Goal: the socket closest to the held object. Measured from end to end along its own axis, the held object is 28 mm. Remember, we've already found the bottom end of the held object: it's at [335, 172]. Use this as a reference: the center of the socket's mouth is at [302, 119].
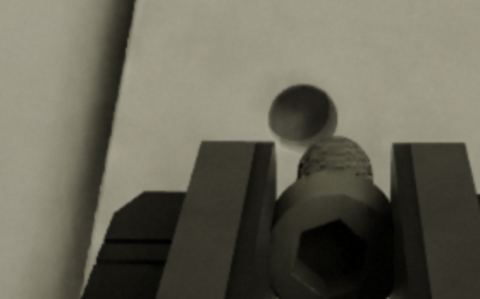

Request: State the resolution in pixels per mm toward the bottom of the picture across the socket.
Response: 7.9
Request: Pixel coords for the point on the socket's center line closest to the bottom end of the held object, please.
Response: [329, 169]
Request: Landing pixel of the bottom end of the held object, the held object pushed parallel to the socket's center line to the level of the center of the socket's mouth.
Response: [307, 122]
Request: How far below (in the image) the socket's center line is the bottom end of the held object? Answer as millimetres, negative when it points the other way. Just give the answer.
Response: 0.3
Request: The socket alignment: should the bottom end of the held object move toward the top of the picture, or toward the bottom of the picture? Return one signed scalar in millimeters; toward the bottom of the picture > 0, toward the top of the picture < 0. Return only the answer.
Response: -0.3
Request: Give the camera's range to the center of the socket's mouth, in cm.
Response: 21.4 cm
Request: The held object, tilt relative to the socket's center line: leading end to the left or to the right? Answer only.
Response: Right
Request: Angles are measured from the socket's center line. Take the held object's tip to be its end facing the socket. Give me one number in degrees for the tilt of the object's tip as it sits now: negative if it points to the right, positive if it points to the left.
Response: -6°
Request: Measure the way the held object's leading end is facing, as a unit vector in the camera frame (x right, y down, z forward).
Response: [0.00, -0.13, 0.99]
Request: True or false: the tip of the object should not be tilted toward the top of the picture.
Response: True
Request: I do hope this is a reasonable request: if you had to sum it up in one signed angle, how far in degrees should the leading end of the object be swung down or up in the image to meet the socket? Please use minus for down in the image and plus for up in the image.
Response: -6°
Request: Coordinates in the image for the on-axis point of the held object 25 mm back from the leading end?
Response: [332, 250]
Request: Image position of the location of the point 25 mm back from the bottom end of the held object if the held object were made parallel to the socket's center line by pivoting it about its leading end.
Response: [363, 223]
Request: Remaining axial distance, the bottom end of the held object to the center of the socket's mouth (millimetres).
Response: Hard to tell when looking along the axis: roughly 23 to 46 mm. A look from the side would help.
